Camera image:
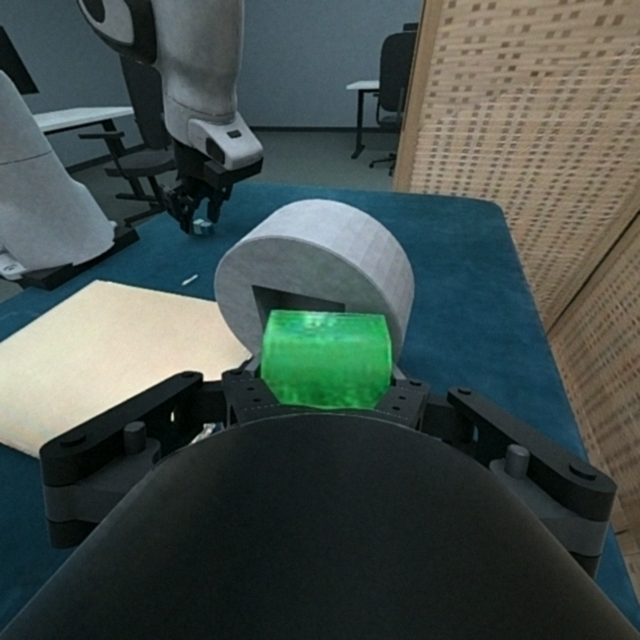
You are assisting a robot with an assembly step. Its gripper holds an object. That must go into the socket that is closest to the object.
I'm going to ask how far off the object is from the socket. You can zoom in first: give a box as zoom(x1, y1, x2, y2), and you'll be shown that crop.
zoom(210, 140, 520, 450)
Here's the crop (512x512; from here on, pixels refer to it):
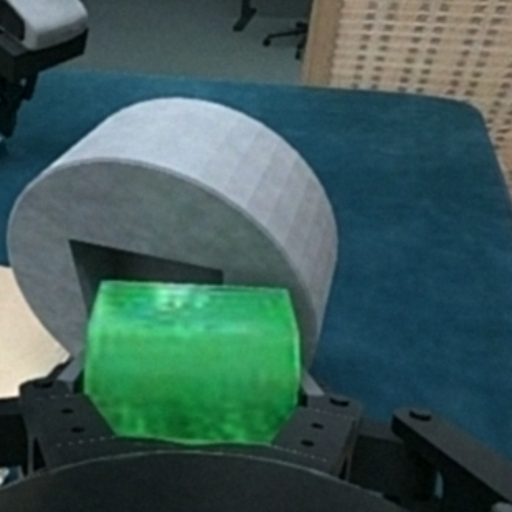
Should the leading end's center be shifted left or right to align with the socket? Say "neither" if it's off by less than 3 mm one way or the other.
left
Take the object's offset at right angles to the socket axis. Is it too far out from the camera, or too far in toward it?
Too far in toward the camera, 11.5 mm.
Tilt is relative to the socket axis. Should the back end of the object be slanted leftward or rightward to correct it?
It should be slanted leftward.
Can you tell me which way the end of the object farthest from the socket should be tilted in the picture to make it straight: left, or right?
Left
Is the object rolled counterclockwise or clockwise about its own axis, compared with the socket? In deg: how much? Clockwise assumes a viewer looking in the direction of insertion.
clockwise, 3°
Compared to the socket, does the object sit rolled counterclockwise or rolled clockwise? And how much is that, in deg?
clockwise, 3°
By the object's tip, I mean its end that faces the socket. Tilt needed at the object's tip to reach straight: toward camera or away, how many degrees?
Toward, 14°
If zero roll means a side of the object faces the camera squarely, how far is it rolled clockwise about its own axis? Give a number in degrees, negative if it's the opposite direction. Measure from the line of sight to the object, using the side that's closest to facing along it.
1
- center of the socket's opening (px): (149, 312)
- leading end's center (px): (190, 350)
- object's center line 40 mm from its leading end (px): (188, 440)
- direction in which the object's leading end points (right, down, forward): [0.03, -0.59, 0.81]
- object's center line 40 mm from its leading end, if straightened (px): (146, 442)
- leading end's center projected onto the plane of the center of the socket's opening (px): (204, 321)
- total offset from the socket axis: 24.2 mm
